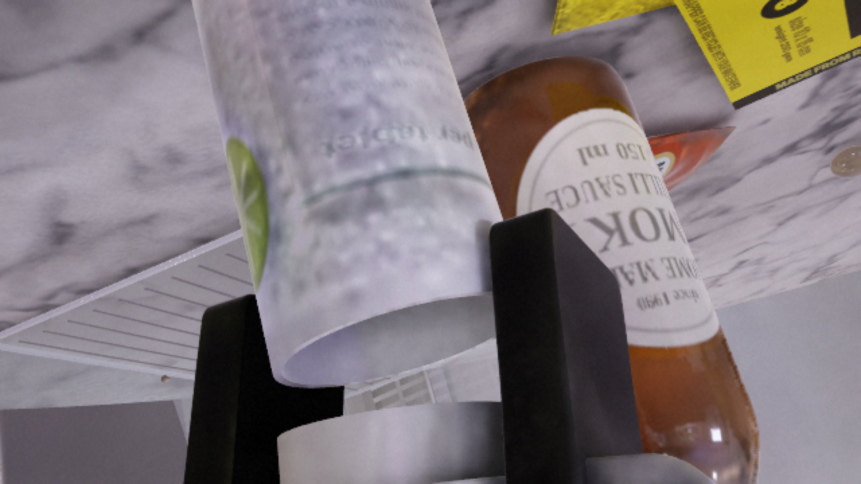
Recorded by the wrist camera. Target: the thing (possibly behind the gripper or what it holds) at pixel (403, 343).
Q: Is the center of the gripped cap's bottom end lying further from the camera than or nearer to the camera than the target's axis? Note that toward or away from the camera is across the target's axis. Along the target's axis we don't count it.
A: further
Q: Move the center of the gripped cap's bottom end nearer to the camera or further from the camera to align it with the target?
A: nearer
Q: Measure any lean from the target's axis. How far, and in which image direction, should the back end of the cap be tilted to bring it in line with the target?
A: 8.2° to the right
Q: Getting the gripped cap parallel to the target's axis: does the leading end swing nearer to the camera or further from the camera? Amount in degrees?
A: 1.4 deg further
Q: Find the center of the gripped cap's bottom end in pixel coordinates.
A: (401, 426)
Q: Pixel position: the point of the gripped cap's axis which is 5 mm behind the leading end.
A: (406, 471)
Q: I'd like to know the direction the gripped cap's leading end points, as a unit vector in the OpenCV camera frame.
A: [-0.13, -0.94, 0.32]
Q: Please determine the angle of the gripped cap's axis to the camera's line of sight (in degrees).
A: 82.4
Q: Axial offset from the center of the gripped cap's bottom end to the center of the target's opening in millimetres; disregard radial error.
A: 8.5 mm
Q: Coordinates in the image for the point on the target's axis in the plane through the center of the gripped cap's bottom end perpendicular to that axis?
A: (423, 416)
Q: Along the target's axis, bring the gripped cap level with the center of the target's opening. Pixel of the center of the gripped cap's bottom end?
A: (382, 354)
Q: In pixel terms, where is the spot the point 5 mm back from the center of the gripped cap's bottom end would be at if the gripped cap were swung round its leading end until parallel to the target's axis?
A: (413, 470)
